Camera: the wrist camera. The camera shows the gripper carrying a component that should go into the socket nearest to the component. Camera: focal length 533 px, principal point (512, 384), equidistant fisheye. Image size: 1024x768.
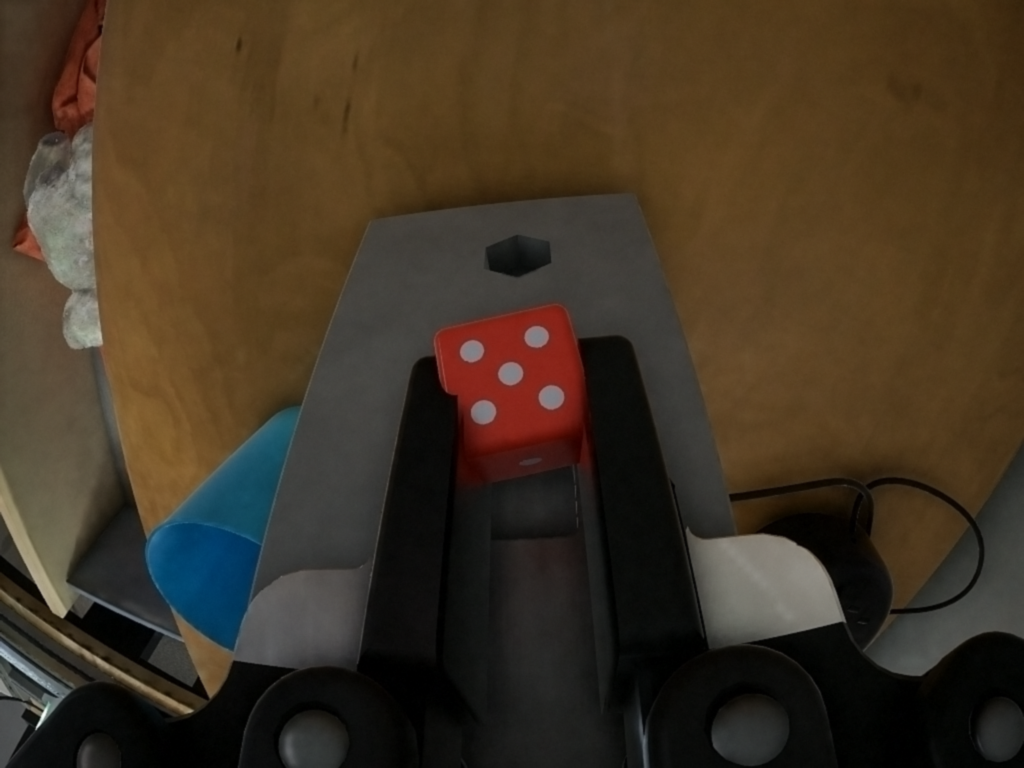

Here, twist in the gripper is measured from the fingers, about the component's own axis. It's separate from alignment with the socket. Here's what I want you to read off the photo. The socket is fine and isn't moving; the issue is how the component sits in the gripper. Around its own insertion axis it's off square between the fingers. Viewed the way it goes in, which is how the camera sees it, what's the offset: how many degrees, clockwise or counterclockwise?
8 degrees counterclockwise
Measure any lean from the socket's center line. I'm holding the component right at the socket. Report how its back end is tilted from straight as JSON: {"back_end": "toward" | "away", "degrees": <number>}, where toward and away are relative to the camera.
{"back_end": "toward", "degrees": 19}
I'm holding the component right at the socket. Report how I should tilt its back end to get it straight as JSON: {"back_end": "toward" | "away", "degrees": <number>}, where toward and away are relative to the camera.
{"back_end": "away", "degrees": 19}
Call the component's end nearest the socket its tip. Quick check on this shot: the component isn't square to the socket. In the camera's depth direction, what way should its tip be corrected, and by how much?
Toward the camera, 19°
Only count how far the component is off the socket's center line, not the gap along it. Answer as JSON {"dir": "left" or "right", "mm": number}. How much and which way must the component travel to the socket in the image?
{"dir": "left", "mm": 2.4}
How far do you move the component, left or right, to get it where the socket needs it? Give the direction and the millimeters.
2.4 mm left
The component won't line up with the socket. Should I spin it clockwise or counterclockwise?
Spin it 10° clockwise.
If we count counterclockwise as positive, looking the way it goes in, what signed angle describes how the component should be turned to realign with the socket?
-10°
